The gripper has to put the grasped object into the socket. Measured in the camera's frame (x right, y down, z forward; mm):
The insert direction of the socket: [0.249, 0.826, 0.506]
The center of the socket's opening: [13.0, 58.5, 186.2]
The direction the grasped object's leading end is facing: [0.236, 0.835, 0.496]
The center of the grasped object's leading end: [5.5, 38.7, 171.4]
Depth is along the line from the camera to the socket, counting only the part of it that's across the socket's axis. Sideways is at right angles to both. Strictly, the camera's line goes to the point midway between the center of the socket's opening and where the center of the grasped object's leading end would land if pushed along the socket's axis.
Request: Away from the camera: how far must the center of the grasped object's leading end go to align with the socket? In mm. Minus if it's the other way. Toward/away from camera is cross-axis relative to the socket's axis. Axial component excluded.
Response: 2
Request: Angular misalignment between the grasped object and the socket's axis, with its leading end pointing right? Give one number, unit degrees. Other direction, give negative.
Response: -1
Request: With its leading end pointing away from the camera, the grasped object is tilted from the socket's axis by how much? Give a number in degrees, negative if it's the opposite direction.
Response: -1
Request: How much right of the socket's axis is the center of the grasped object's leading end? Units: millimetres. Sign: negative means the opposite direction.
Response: -2
